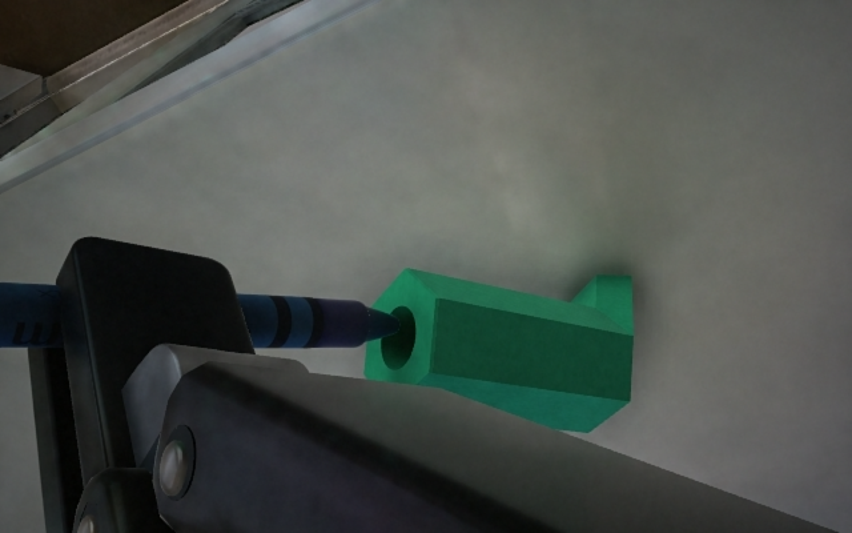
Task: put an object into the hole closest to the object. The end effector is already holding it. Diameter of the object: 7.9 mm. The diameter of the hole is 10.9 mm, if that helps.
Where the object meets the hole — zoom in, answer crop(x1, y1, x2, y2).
crop(260, 210, 480, 430)
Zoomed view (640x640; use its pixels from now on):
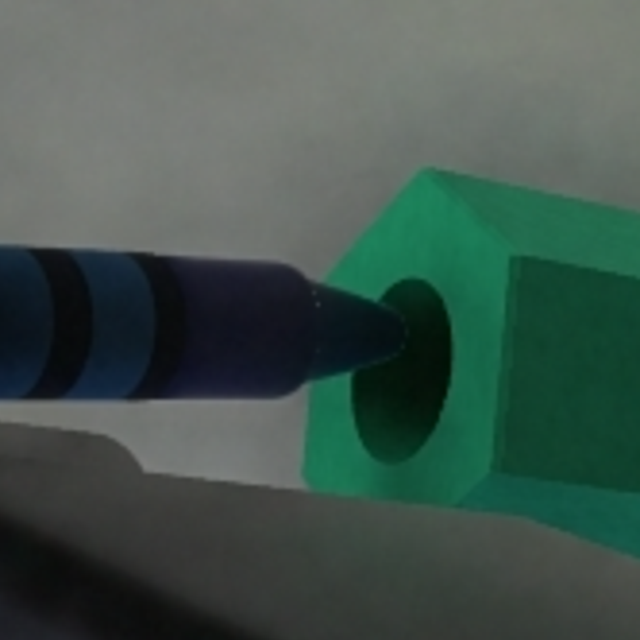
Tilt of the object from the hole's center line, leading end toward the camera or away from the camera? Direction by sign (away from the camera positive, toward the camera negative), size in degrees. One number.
10.7
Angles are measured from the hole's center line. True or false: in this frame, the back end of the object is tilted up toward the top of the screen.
False
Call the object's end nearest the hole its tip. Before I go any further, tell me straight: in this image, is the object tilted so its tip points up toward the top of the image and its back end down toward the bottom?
Yes
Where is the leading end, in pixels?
(398, 333)
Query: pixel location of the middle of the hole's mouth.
(400, 370)
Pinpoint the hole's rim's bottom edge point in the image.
(385, 464)
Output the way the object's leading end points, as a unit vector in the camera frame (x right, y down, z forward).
[0.73, 0.06, 0.69]
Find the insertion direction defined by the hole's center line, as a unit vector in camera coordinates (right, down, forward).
[0.83, 0.18, 0.53]
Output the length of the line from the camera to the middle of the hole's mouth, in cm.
16.2 cm
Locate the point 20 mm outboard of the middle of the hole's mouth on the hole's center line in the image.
(91, 319)
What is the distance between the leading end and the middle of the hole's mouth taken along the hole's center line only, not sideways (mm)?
0.7
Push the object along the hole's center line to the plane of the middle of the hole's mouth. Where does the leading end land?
(407, 335)
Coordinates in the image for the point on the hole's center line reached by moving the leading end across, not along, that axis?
(391, 369)
